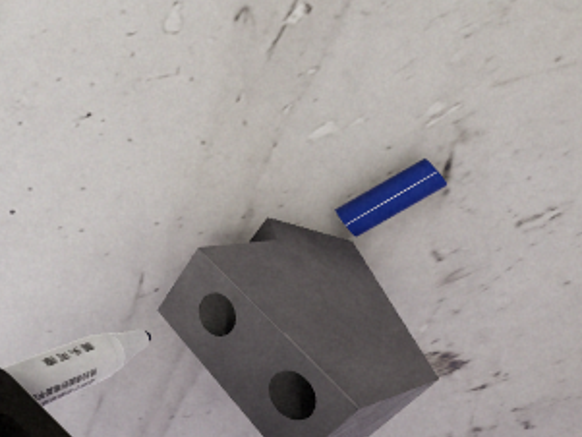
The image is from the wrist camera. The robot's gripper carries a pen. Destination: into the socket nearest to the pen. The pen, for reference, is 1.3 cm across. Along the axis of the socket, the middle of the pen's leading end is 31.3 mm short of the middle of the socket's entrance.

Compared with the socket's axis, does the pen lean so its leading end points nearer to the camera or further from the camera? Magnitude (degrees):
11.1° further
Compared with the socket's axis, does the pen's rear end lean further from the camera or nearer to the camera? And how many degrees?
11.1° nearer
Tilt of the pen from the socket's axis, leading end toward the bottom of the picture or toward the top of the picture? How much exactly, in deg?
6.6° up
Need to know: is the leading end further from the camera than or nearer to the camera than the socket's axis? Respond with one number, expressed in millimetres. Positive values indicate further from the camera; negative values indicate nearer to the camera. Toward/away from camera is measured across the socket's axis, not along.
1.8
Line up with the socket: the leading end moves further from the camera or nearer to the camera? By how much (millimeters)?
1.8 mm nearer
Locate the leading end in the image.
[149, 335]
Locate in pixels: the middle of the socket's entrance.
[216, 314]
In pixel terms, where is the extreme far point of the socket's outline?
[199, 317]
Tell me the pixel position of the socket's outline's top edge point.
[211, 293]
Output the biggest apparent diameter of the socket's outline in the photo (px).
45
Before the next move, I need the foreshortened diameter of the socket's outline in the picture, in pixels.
36
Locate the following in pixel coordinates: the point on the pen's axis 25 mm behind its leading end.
[103, 354]
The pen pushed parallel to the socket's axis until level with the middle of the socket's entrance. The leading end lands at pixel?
[214, 323]
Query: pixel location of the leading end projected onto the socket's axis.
[151, 326]
